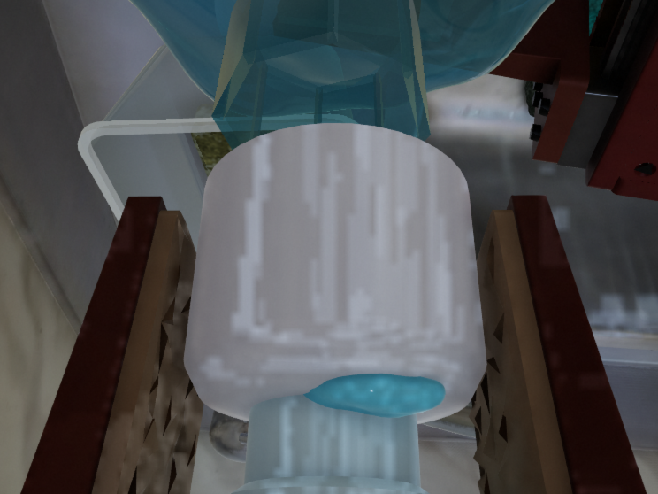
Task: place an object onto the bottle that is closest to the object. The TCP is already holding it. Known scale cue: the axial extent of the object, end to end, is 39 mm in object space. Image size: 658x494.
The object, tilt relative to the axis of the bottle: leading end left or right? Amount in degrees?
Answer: 1° left
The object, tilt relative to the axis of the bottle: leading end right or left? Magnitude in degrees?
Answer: 1° left
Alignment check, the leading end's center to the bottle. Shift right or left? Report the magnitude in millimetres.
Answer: 1.9 mm left
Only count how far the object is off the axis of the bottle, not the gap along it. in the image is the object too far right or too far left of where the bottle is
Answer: too far right
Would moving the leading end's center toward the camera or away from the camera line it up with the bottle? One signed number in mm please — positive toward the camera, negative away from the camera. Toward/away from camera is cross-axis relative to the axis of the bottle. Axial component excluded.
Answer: 6.5
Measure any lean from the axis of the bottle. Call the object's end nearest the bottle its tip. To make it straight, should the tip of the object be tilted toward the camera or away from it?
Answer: The tip should be tilted 7° away from the camera.
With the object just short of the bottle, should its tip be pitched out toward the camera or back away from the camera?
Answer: Back away from the camera
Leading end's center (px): (336, 208)
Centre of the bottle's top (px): (322, 125)
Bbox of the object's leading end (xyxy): [204, 123, 468, 266]
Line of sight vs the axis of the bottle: 44°
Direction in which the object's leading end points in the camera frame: [0.01, -0.88, 0.48]
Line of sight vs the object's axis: 58°
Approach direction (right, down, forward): [0.02, -0.81, 0.58]
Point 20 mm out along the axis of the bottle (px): (316, 268)
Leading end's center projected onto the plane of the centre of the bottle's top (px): (336, 163)
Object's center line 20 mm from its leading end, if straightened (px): (333, 364)
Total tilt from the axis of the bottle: 7°
